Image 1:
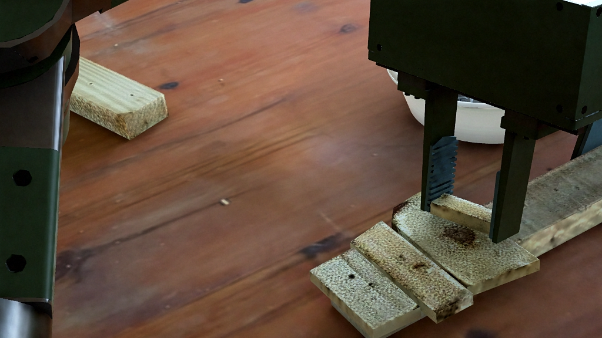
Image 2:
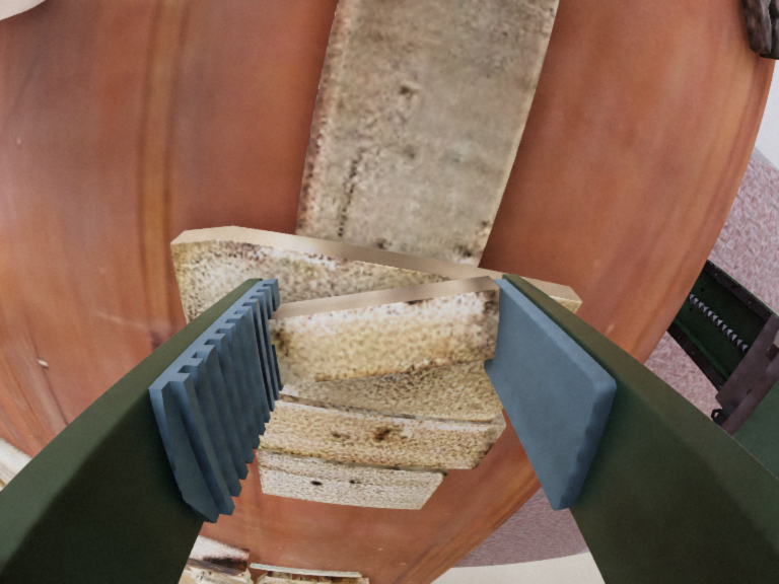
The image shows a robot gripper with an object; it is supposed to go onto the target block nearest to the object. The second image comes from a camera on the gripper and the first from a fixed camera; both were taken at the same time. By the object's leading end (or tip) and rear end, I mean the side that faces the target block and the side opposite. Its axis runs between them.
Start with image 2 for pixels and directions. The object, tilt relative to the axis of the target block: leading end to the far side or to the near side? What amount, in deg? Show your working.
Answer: If it were straight, the object would be seen about 36° from end-on
It's seen about 26° from end-on
Its rear end leans 36 - 26 = 10° to the near side, so its leading end points to the far side
Answer: 10 deg to the far side

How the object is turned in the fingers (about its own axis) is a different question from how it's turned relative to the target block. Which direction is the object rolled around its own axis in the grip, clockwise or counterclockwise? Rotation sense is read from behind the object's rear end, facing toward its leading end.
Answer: counterclockwise

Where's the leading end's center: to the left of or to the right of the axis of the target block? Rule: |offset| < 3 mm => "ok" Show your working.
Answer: Leading end at [383, 323], target block at [368, 345]
Gap along the axis ≈ 5.5 mm
Pushed straight on, it lands at [383, 309]
Its miss has a component of 14.9 px right
Scale that way ≈ 4.02 px/mm
Offset = 14.9 / 4.02 = 3.7 mm
Answer: right

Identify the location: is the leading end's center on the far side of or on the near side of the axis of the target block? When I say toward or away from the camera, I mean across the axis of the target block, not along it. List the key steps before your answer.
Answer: Image 2: leading end at [383, 323], target block at [368, 345]
Image 1: leading end at [469, 220], target block at [454, 233]
Let g be the gap along the axis, d the offset away from image 2's camera, and s the offset to the right in image 2
s ≈ 3.7 mm
In image 2 it looks -5.1 mm out along the axis: 0.63 g + 0.78 d - 0.02 s = -5.1
In image 1 it looks 7.9 mm out along the axis: 0.79 g - 0.46 d - 0.42 s = 7.9
Solving: g = 5.6 mm, d = -11.0 mm
Answer: near side

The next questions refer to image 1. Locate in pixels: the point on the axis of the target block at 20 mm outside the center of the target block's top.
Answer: [452, 208]

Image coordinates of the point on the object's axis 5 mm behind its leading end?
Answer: [470, 213]

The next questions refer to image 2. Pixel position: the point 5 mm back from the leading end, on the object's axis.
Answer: [383, 333]

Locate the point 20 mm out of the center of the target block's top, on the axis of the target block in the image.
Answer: [367, 403]

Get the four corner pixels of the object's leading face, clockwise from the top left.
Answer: [271, 304], [488, 274], [490, 339], [288, 365]

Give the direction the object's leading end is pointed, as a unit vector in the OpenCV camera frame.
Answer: [-0.03, -0.35, 0.93]

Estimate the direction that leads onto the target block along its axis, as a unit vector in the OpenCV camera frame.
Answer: [-0.04, -0.51, 0.86]

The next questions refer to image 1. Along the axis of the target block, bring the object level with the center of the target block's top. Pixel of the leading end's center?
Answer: [469, 227]
